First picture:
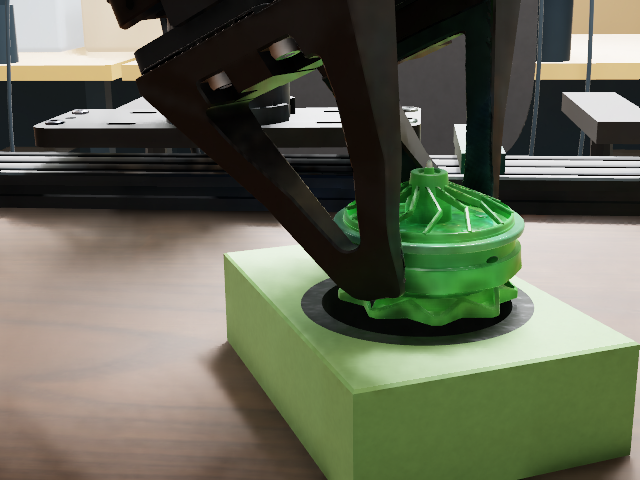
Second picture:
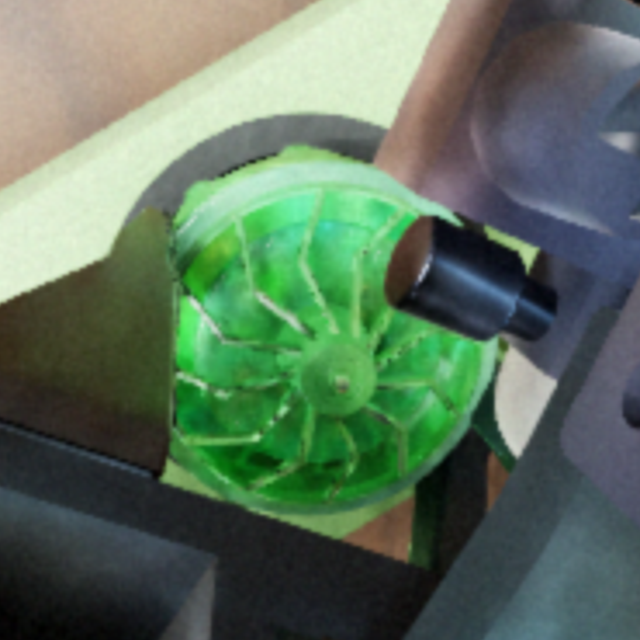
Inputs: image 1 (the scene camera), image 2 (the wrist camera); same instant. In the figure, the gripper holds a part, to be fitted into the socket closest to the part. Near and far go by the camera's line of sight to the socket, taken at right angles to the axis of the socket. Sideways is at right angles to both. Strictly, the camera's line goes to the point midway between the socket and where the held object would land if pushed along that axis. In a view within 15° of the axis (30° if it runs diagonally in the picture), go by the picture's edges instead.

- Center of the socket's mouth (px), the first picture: [416, 301]
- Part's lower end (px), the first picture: [426, 292]
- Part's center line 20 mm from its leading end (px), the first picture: [427, 223]
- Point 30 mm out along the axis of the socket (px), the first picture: [417, 195]
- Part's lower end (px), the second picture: [297, 303]
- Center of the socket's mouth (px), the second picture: [304, 315]
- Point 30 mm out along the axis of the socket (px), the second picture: [336, 382]
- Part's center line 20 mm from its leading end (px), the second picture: [320, 344]
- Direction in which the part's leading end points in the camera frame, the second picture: [-0.17, -0.27, 0.95]
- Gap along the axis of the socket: 2.1 mm
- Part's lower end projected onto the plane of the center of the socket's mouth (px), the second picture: [296, 299]
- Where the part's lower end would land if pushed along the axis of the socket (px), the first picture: [426, 299]
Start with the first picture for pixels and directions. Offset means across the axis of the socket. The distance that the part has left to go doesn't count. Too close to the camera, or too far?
Too far.
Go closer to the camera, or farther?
Closer.
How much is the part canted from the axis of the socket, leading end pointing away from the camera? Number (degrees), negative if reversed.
1.1
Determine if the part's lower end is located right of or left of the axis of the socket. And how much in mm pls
2.7 mm right
